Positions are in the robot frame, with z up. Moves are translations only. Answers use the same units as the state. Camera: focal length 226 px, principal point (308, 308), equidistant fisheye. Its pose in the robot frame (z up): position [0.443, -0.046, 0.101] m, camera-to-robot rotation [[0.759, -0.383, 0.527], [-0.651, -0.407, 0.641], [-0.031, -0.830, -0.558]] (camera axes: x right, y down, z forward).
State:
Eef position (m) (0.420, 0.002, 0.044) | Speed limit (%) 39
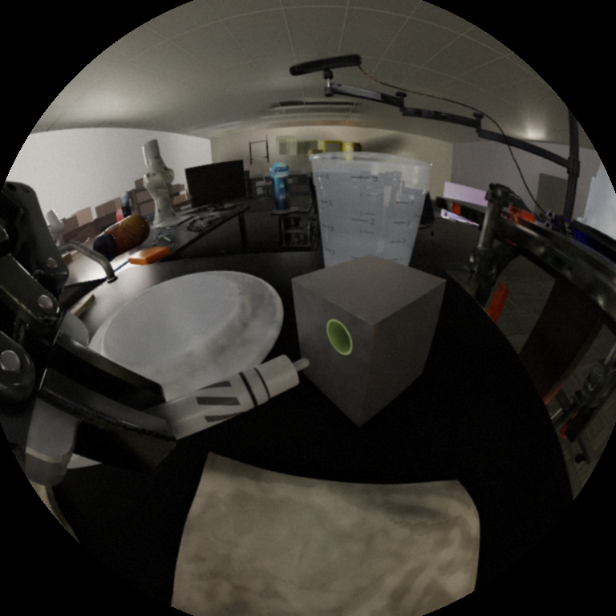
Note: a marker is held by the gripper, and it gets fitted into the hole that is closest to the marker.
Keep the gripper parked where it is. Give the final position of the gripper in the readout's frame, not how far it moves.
(0.420, 0.002, 0.044)
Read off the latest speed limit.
39%
